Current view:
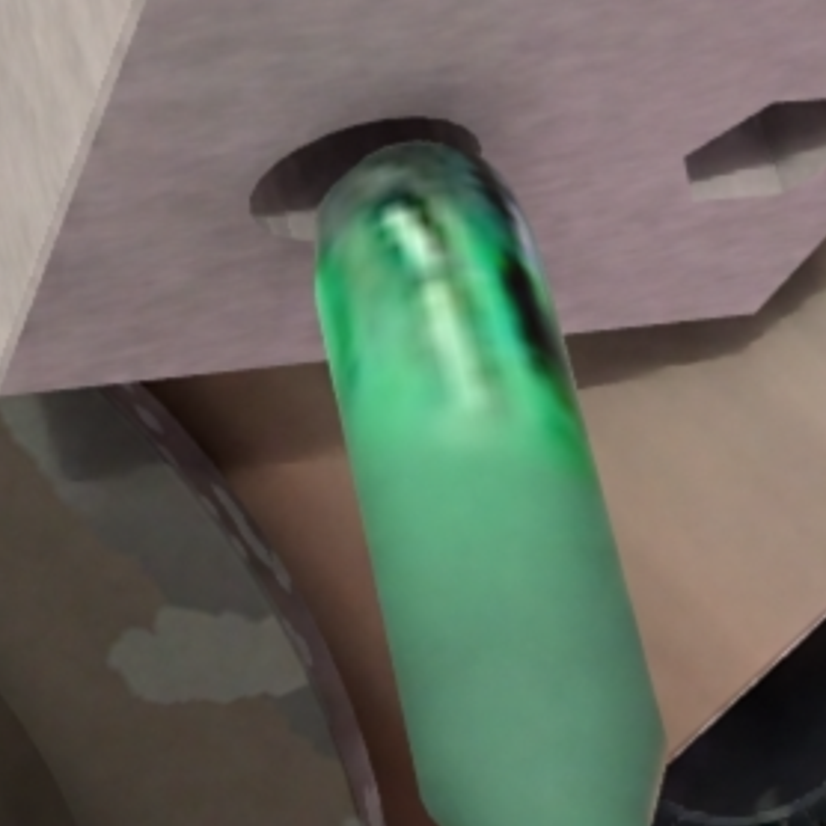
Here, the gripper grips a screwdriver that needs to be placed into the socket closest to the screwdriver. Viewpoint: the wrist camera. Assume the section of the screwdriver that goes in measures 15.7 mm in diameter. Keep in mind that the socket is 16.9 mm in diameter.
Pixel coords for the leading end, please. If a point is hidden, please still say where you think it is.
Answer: (410, 196)
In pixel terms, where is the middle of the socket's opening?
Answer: (366, 180)
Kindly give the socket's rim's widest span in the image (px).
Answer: 240
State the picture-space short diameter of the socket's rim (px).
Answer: 108
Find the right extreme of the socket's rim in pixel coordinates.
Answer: (482, 146)
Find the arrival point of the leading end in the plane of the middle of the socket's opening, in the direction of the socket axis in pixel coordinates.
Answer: (396, 152)
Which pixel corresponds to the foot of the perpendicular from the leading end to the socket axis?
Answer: (379, 224)
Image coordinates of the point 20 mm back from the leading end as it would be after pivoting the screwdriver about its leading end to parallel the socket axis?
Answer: (493, 468)
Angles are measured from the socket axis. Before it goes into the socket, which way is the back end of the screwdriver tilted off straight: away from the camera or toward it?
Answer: The back end is tilted 19° toward the camera.
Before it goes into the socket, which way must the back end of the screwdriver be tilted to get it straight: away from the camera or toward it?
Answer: The back end must be tilted 19° away from the camera.
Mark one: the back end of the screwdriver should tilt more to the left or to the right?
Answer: right
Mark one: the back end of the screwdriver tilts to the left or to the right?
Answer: left
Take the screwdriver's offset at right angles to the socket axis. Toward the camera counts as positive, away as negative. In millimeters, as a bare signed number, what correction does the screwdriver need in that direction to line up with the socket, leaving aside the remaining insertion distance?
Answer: -2.9
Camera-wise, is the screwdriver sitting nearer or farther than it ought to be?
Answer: nearer
